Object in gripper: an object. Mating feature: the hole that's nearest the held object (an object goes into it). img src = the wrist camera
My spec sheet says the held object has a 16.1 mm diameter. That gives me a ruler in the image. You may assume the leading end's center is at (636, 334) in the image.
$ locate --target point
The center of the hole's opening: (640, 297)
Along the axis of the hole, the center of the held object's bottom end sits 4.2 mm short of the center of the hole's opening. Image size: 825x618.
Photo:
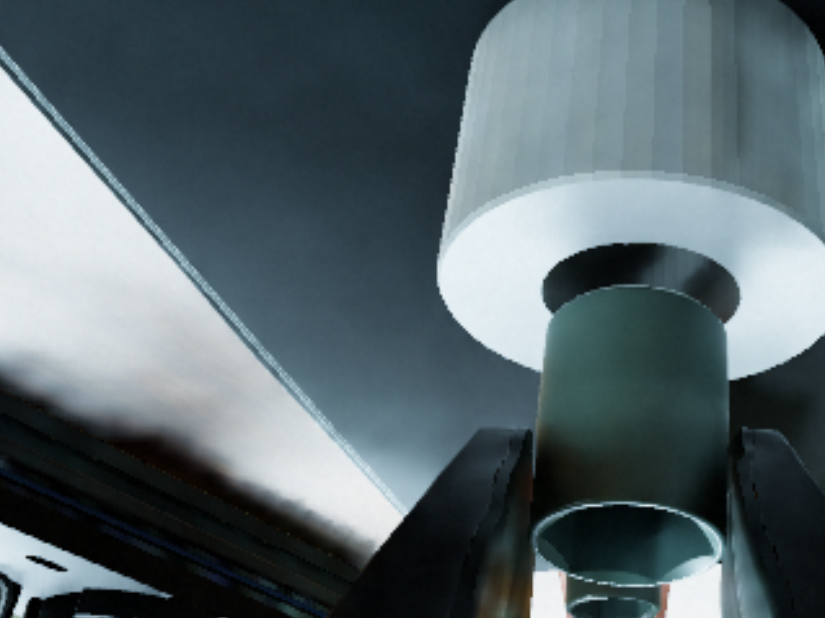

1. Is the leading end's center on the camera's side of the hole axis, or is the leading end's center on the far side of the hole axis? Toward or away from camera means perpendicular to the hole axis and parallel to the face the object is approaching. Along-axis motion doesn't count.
Camera's side
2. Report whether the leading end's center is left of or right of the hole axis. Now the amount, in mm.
0.2 mm left
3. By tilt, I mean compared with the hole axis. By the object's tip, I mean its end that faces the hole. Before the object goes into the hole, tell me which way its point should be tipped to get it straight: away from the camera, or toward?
Toward
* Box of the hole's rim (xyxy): [541, 242, 741, 345]
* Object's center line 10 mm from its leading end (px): (632, 438)
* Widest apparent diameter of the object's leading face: 181 px
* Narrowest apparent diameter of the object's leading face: 99 px
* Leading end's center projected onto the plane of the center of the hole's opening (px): (638, 292)
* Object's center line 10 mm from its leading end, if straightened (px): (632, 442)
